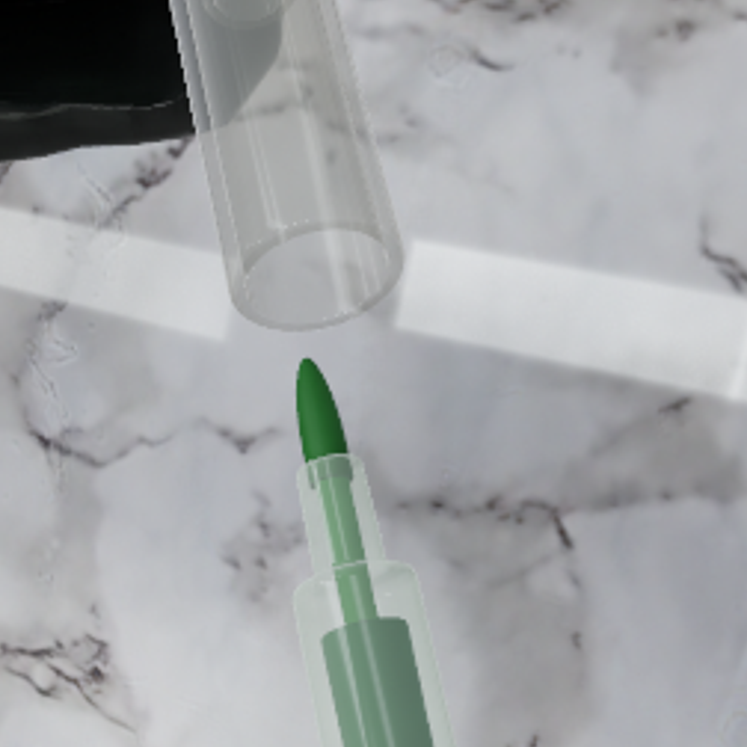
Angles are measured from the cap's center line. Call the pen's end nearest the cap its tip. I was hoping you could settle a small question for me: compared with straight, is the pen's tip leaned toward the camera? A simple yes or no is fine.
Yes
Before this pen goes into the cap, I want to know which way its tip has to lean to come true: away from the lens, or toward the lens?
Away from the lens
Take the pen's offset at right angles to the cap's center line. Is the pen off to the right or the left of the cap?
It's off to the left.
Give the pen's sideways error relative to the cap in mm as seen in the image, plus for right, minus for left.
-1.8 mm
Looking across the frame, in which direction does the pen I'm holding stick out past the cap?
To the left.
